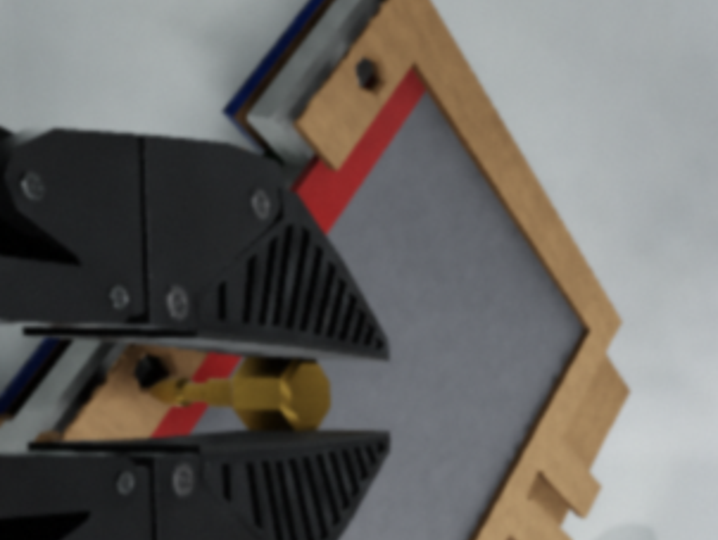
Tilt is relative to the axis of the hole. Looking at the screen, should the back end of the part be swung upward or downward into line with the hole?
downward
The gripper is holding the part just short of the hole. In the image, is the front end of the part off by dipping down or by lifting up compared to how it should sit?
down
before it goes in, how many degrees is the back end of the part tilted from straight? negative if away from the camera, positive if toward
-10°
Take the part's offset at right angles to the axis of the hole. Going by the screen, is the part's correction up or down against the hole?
The correction is up on the screen.
